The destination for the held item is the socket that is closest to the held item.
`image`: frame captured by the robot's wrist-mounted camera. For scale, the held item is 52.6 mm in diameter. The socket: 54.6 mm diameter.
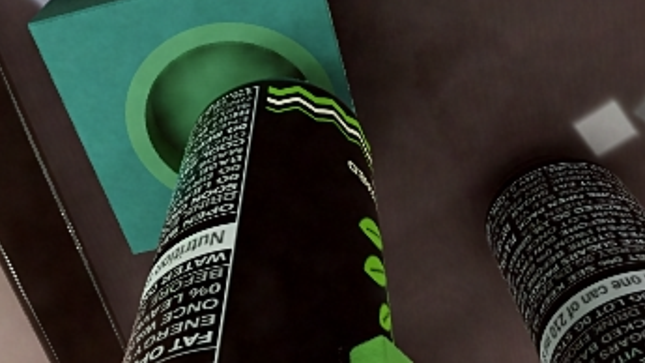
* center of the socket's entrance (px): [232, 120]
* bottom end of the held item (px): [280, 136]
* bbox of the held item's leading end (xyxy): [209, 74, 352, 192]
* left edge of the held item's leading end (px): [209, 131]
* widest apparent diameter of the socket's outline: 174 px
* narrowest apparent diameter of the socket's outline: 150 px
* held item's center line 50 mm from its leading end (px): [269, 267]
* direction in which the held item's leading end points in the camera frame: [0.05, -0.45, 0.89]
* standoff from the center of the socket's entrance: 0.008 m
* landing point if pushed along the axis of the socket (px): [280, 122]
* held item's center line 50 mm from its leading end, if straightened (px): [283, 256]

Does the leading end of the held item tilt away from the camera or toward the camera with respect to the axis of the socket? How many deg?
toward, 4°

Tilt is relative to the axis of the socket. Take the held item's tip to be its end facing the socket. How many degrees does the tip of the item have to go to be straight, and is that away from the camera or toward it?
4°, away from the camera

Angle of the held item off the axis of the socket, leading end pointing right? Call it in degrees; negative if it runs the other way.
+3

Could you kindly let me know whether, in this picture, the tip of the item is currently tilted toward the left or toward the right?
The tip is tilted toward the right.
